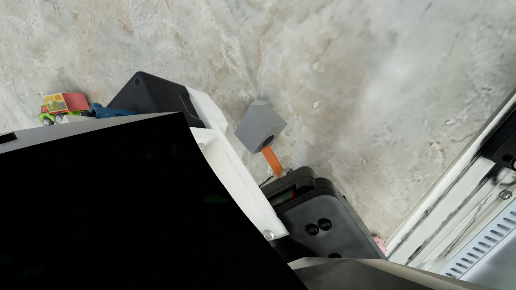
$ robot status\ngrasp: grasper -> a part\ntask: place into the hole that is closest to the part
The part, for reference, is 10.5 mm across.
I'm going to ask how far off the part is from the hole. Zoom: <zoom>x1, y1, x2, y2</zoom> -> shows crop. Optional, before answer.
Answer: <zoom>210, 100, 310, 200</zoom>
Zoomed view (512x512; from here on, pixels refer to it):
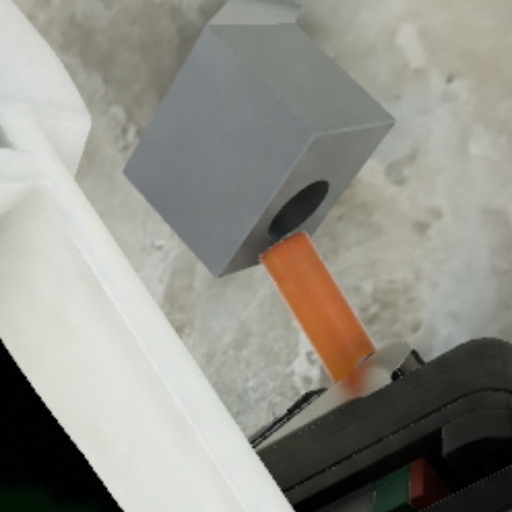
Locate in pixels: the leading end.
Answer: [280, 242]
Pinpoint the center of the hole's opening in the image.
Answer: [298, 209]
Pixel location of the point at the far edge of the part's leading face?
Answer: [283, 242]
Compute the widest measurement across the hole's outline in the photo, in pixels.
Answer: 81
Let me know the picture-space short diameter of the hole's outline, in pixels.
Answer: 26
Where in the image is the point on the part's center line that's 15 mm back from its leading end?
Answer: [320, 308]
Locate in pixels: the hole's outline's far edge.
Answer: [306, 219]
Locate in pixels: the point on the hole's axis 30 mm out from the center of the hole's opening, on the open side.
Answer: [405, 321]
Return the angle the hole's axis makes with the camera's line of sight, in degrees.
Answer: 71
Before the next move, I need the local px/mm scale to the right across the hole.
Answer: 5.2
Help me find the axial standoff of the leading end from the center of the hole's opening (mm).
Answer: 2.5
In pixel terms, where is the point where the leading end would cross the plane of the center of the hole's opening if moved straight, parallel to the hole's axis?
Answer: [272, 233]
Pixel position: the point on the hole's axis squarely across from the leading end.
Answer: [307, 218]
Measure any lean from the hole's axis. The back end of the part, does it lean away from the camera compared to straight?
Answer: Yes
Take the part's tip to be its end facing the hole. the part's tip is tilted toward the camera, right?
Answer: yes
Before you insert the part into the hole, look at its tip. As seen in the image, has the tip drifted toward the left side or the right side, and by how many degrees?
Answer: The right side, 12 degrees
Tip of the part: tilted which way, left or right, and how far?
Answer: 12° to the right
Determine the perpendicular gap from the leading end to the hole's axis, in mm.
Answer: 6.9
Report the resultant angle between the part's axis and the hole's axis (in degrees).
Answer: 18
